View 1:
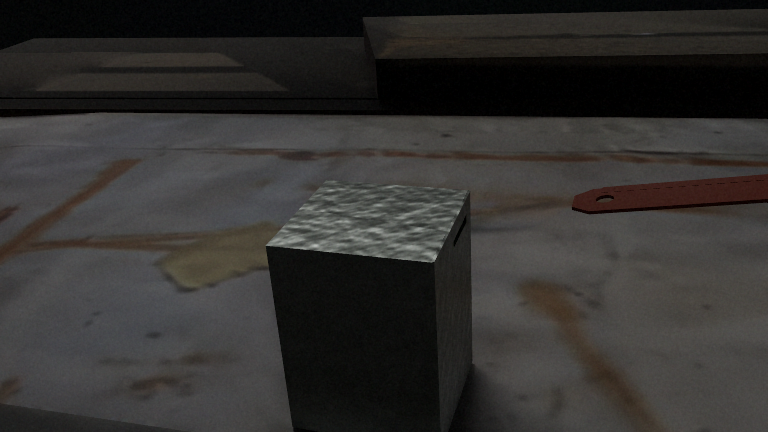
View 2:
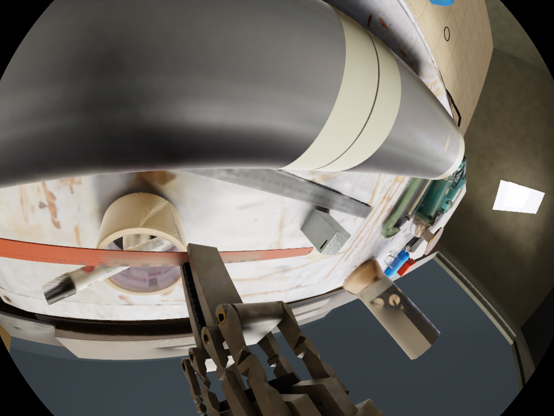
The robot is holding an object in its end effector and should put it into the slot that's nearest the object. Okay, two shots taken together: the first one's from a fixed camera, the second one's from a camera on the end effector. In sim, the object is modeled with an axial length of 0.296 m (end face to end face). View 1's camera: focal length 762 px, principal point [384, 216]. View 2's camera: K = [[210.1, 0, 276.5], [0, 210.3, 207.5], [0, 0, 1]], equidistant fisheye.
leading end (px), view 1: [573, 202]
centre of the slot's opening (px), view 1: [460, 231]
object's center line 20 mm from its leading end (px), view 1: [666, 195]
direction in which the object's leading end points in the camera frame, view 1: [-0.92, 0.07, 0.39]
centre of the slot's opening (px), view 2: [323, 244]
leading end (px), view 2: [311, 250]
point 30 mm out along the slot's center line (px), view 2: [309, 242]
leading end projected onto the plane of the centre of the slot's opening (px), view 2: [323, 251]
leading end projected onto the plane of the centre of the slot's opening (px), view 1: [465, 194]
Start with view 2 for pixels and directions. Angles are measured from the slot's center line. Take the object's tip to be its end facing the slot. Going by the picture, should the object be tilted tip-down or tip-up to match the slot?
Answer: tip-down
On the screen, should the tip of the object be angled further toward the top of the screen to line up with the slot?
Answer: No
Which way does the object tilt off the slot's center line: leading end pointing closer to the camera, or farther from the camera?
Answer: farther
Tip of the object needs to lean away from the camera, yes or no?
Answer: No
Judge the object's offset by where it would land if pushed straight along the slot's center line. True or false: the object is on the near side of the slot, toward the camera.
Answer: True
